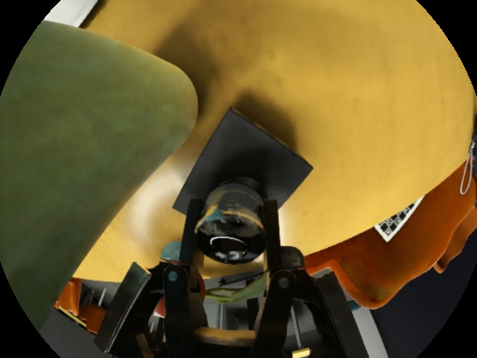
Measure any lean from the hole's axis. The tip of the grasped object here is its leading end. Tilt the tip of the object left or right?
Left
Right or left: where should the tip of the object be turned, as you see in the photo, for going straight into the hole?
left
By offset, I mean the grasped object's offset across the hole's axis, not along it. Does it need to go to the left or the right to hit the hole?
right
